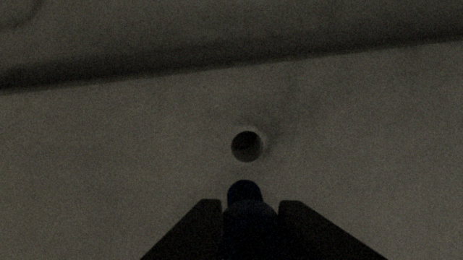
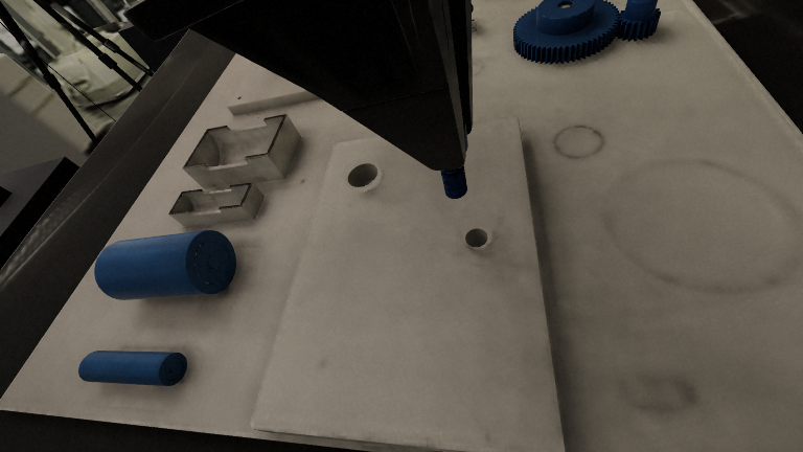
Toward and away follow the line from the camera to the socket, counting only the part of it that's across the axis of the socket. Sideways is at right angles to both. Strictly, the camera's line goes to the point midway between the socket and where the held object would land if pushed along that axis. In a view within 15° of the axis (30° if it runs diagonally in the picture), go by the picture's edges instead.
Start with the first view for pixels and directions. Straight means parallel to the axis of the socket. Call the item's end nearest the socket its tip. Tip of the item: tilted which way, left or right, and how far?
3° to the right
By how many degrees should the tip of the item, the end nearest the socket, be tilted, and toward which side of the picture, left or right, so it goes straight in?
3° to the left
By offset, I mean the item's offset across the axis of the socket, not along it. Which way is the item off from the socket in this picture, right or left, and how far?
Left, 5.3 mm
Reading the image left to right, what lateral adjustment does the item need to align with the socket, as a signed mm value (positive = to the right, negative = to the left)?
+5.3 mm
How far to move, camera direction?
3.5 mm toward the camera.
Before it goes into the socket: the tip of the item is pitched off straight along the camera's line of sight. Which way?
Away from the lens
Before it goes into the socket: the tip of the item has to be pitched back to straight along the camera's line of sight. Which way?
Toward the lens
